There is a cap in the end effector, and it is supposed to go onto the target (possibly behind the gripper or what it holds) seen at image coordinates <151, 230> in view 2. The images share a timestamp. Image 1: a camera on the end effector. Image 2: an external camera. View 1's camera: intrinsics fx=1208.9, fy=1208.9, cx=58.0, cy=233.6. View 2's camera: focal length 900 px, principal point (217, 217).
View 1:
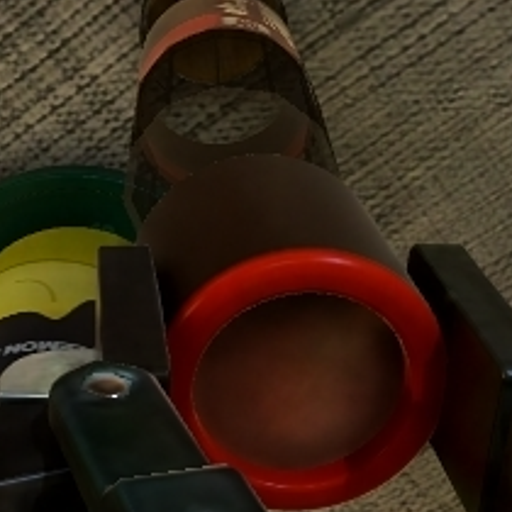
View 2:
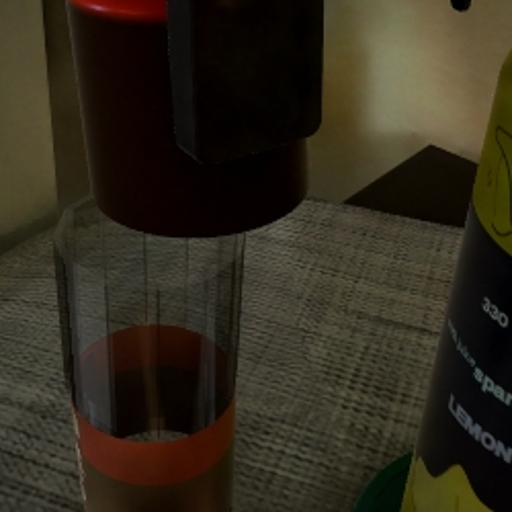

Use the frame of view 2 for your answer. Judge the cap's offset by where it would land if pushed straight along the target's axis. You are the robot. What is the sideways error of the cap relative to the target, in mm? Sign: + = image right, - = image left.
+9 mm
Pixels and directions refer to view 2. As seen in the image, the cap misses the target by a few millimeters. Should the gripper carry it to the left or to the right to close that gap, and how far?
To the left, 9 mm
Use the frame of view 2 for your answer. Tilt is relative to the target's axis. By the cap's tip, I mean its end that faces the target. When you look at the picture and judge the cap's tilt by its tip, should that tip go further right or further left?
The tip should go further left.
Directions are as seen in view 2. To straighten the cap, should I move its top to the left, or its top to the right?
Top to the right
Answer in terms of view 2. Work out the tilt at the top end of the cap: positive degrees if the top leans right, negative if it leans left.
-3°
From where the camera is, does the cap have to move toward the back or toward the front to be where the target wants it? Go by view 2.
front
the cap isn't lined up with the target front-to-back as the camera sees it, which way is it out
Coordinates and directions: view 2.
back, away from the camera
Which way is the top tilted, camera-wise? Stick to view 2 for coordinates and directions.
Away from the camera.
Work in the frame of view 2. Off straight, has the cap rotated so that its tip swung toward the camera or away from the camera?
Toward the camera
